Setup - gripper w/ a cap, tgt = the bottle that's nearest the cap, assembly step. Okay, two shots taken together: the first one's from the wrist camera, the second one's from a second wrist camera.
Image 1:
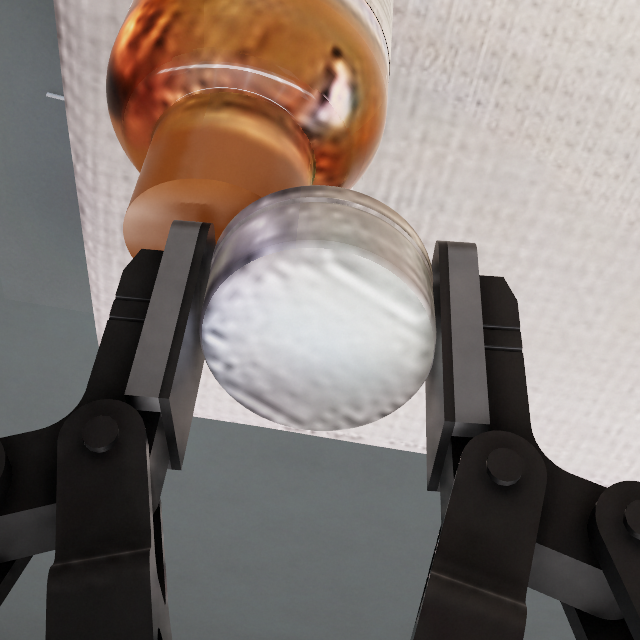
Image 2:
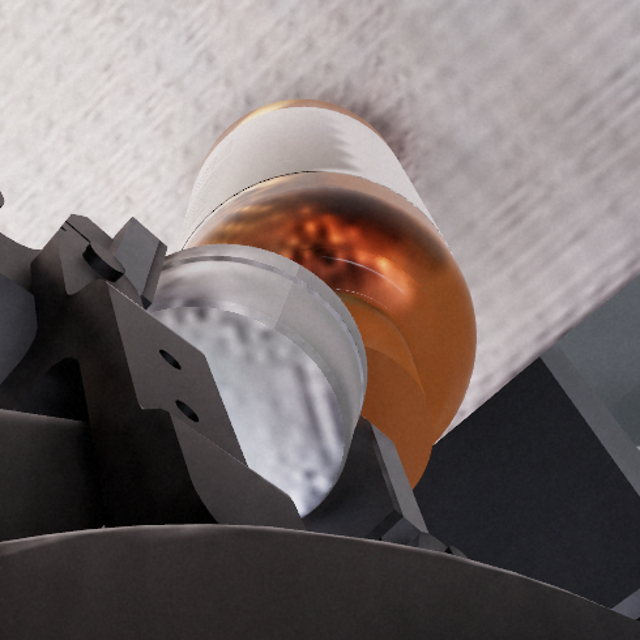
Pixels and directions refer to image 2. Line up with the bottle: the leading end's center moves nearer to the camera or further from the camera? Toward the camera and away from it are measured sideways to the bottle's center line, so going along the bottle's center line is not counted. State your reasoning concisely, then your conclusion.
Image 2: leading end at [233, 366], bottle at [328, 440]
Image 1: leading end at [321, 281], bottle at [211, 245]
Let g be the gap along the axis, d the offset away from image 2's camera, and s the offset to the right in image 2
s ≈ -13.4 mm
In image 2 it looks -13.8 mm out along the axis: 0.43 g + 0.9 d + 0.08 s = -13.8
In image 1 it looks 1.0 mm out along the axis: 0.75 g - 0.31 d + 0.59 s = 1.0
Solving: g = 5.0 mm, d = -16.5 mm
Answer: Further
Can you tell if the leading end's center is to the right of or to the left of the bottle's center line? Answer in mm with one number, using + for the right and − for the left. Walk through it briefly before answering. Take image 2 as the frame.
Leading end at [233, 366], bottle at [328, 440]
Gap along the axis ≈ 5.1 mm
Pushed straight on, it lands at [233, 354]
Its miss has a component of 84.0 px to the left
Scale that way ≈ 6.27 px/mm
Offset = 84.0 / 6.27 = 13.4 mm
Answer: -13.4
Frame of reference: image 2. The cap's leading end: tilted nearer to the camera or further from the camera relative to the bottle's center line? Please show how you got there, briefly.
Leading end at [233, 366]
10 mm back along its center line: [221, 400]
If it were straight, that would be at [234, 391]
The difference has a component of 7.9 px further from the camera
At about 6.35 px/mm, that's 7.9 / 6.35 = 1.2 mm
Its back end leans asin(1.2 / 10) = 7° that way, so its leading end points nearer to the camera
Answer: Nearer
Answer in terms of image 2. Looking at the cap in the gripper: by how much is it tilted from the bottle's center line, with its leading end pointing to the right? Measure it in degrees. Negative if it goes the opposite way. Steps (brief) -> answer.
Leading end at [233, 366]
10 mm back along its center line: [221, 400]
If it were straight, that would be at [234, 391]
The difference has a component of 13.8 px to the left
At about 6.87 px/mm, that's 13.8 / 6.87 = 2.0 mm
Its back end leans asin(2.0 / 10) = 12° that way, so its leading end points to the right
Answer: 12
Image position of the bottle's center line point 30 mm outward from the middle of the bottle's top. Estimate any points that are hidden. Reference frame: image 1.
[174, 377]
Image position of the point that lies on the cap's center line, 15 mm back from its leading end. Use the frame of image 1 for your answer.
[315, 332]
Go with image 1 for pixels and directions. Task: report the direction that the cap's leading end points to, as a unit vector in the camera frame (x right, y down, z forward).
[0.06, -0.49, 0.87]
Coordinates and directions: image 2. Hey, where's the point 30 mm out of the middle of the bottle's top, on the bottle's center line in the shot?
[346, 532]
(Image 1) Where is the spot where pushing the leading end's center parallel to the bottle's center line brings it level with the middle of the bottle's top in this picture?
[324, 260]
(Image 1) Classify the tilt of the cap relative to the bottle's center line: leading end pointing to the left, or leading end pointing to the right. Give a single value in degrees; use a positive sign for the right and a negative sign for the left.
0
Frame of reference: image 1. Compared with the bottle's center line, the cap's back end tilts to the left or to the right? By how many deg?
0°
